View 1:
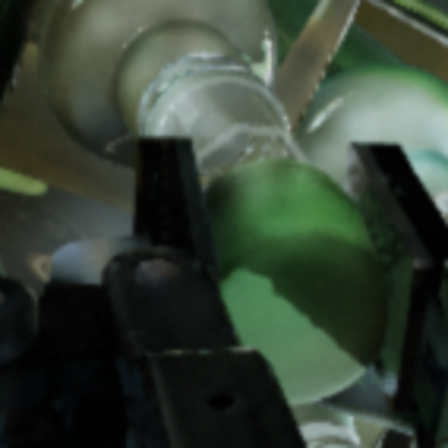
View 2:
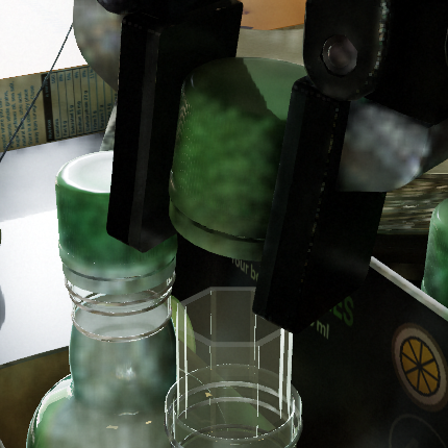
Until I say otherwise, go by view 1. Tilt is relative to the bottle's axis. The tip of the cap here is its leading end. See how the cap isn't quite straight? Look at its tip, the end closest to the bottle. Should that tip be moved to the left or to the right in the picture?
Left

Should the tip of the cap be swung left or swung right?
It should be swung left.

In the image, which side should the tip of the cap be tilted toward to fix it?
Left

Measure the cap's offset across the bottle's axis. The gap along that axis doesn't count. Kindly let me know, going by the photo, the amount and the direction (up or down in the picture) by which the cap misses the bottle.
Down, 0.6 mm

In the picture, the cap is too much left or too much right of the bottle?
Too much left
